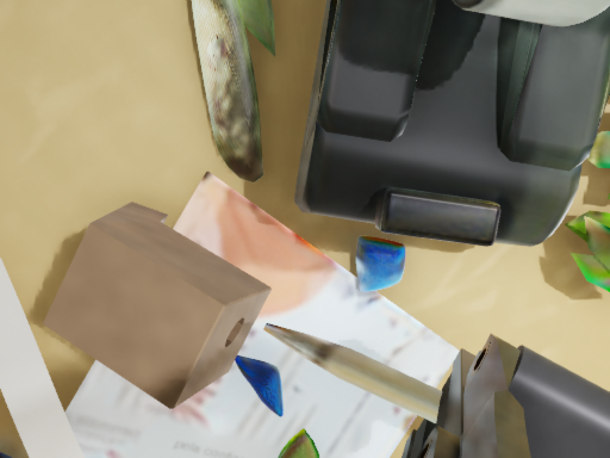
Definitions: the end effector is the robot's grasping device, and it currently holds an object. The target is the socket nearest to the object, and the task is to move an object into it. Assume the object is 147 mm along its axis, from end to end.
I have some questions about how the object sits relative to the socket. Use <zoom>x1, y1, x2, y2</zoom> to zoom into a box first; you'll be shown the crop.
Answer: <zoom>190, 230, 380, 420</zoom>
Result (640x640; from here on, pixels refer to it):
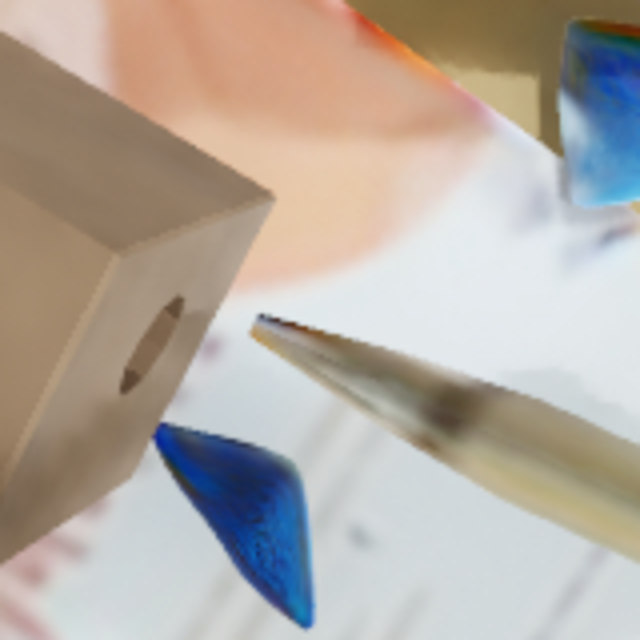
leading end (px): (253, 323)
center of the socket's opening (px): (152, 344)
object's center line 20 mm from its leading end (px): (487, 433)
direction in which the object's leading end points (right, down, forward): [-0.90, -0.43, -0.02]
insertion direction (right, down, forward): [-0.85, -0.48, 0.21]
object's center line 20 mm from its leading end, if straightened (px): (477, 460)
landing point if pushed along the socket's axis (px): (171, 273)

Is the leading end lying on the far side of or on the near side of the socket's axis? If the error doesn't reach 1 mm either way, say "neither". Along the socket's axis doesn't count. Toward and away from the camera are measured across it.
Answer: near side

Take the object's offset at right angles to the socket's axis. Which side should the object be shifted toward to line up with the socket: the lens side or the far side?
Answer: the far side

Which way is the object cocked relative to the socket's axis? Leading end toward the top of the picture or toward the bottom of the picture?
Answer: down

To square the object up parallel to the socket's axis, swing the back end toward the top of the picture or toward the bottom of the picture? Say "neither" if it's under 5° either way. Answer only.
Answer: down

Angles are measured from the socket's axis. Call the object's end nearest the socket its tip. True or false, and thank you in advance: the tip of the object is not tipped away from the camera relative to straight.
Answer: True

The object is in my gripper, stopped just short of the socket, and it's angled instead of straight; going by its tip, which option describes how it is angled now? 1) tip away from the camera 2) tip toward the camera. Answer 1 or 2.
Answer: 2

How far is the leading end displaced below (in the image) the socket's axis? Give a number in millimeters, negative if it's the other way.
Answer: -5.5

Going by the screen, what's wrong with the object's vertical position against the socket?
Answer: It's high
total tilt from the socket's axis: 13.8°
